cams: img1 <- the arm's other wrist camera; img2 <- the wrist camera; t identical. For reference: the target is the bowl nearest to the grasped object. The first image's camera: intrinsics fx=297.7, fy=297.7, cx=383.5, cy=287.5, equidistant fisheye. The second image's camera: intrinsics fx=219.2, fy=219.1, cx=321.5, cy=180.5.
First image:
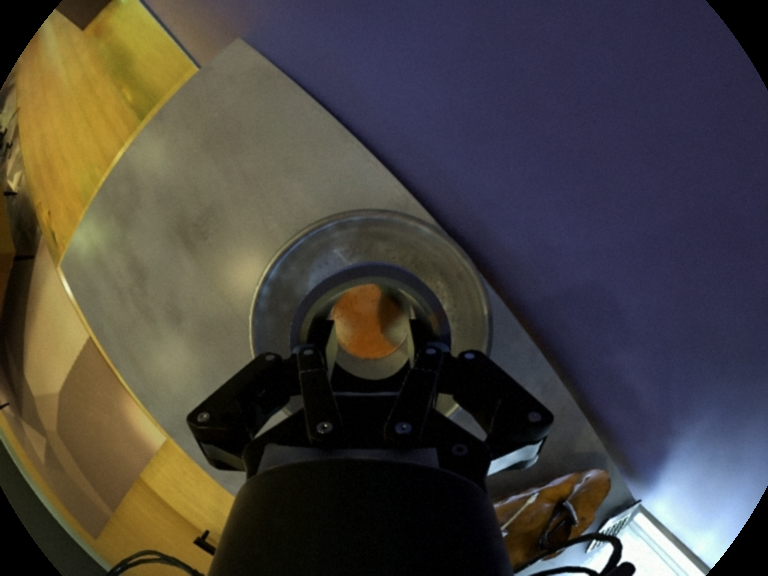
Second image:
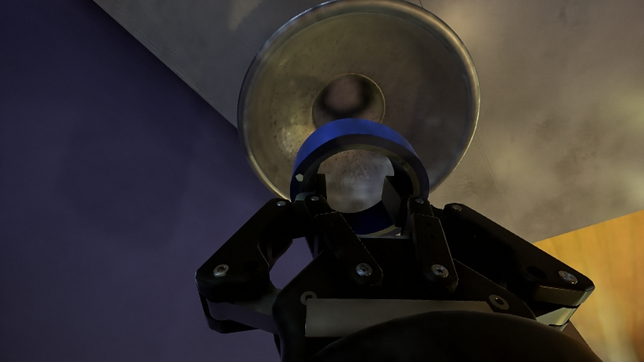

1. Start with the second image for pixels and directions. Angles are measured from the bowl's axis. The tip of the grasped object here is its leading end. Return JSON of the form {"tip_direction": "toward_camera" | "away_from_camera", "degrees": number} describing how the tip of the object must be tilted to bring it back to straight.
{"tip_direction": "toward_camera", "degrees": 5}
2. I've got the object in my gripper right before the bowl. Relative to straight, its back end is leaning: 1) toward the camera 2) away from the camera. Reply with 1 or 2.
1
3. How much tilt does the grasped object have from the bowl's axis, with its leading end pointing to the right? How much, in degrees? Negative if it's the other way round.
0
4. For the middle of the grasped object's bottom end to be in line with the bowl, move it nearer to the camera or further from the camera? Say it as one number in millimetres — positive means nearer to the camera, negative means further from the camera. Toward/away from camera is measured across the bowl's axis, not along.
10.0
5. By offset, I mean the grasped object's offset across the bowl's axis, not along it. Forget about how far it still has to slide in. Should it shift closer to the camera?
Yes
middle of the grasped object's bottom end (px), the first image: (371, 336)
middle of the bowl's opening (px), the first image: (371, 339)
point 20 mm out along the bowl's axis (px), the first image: (372, 346)
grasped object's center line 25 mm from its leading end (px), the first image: (373, 350)
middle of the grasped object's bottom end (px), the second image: (353, 178)
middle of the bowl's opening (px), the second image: (352, 145)
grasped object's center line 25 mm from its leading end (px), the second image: (356, 198)
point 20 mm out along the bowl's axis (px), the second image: (354, 158)
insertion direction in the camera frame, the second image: [0.04, -0.63, 0.78]
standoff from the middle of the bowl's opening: 33.6 mm
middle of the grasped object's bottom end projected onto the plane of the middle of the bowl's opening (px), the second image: (351, 155)
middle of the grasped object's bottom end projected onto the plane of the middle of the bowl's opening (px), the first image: (371, 326)
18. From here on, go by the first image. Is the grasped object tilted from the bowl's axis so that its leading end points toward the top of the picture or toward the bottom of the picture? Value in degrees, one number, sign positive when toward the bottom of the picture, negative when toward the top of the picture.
-5
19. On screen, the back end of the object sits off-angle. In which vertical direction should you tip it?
Up
